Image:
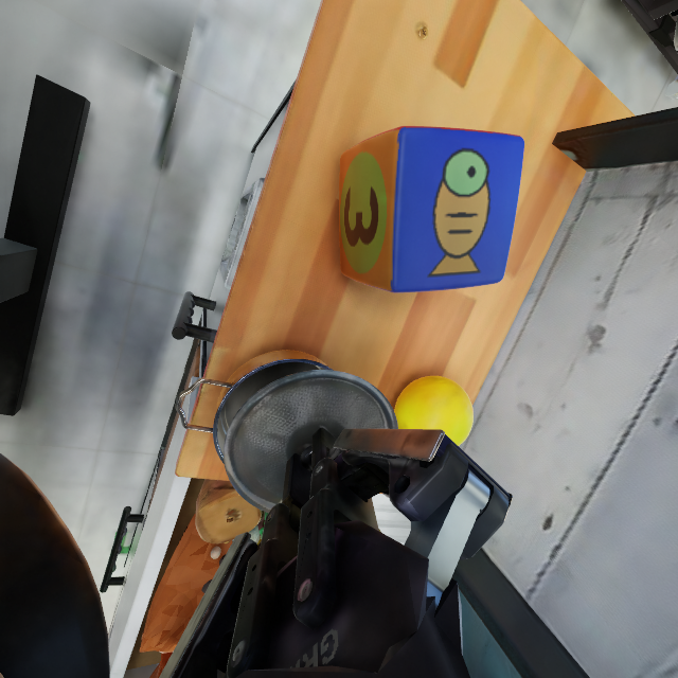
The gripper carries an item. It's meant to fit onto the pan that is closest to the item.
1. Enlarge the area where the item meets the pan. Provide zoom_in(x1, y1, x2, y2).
zoom_in(100, 290, 440, 630)
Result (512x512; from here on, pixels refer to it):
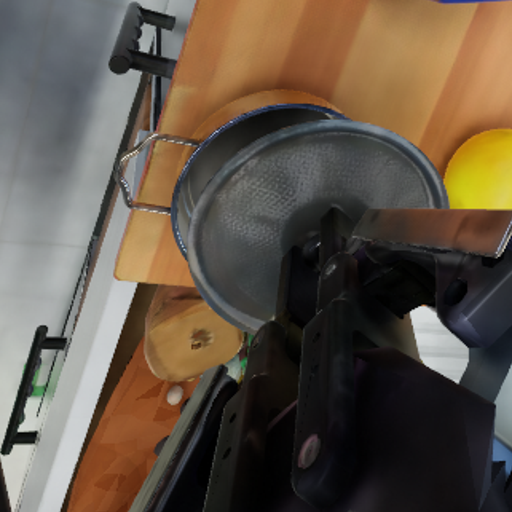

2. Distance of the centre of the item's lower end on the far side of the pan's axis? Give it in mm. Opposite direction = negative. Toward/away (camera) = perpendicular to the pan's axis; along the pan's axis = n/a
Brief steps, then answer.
Leading end at (324, 236), pan at (284, 203)
Gap along the axis ≈ 46.4 mm
Pushed straight on, it lands at (295, 177)
Its miss has a component of 19.5 px closer to the camera
Scale that way ≈ 1.85 px/mm
Offset = 19.5 / 1.85 = 10.5 mm
So: -10.5

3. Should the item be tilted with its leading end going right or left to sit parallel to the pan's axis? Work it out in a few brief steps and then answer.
Leading end at (324, 236)
10 mm back along its center line: (328, 254)
If it were straight, that would be at (331, 253)
The difference has a component of 3.9 px left
At about 2.83 px/mm, that's 3.9 / 2.83 = 1.4 mm
Its tail end leans asin(1.4 / 10) = 8° that way, so its leading end points right
So: Left

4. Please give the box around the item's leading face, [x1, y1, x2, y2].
[187, 118, 447, 338]

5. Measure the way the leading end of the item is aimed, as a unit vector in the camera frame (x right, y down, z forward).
[-0.21, -0.34, 0.92]

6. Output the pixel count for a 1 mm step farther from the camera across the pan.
1.8

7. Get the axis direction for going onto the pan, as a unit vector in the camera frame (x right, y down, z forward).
[-0.34, -0.31, 0.89]

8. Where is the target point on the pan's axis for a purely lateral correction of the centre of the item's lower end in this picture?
(310, 268)

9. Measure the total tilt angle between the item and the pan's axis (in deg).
8 degrees
